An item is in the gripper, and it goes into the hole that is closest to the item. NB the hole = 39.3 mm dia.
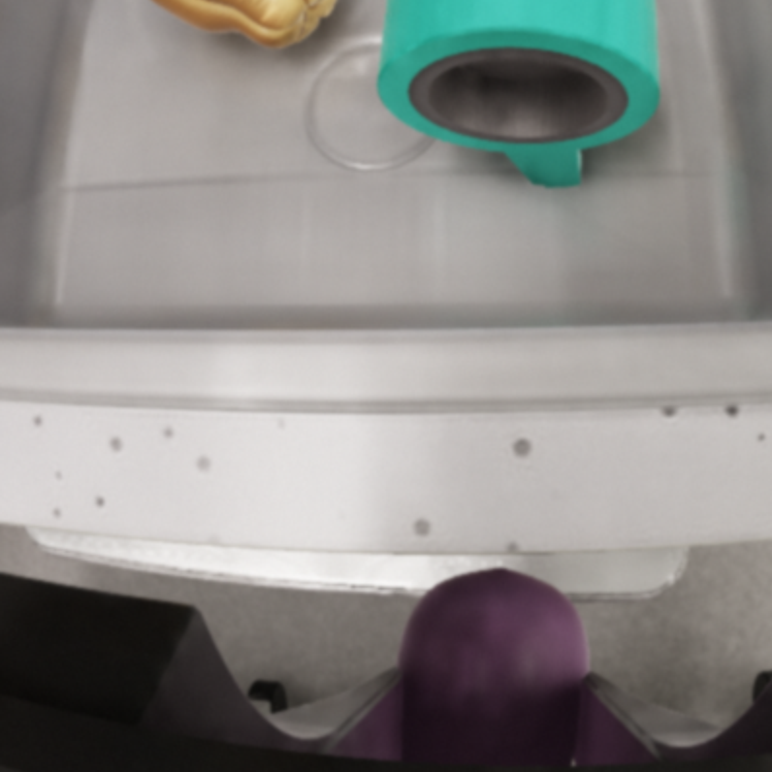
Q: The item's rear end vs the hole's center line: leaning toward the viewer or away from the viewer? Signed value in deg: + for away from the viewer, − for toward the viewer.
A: -2

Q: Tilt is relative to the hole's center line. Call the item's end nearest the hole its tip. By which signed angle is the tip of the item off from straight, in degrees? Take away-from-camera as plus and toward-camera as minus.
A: +2°

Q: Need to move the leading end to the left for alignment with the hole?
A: yes

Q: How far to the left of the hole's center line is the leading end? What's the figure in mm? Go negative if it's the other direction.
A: -1.8

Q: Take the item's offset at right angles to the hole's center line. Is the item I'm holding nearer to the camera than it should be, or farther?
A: It's farther than it should be.
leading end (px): [501, 567]
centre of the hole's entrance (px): [518, 101]
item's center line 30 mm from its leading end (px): [488, 712]
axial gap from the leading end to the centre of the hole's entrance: 96.4 mm
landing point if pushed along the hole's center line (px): [526, 105]
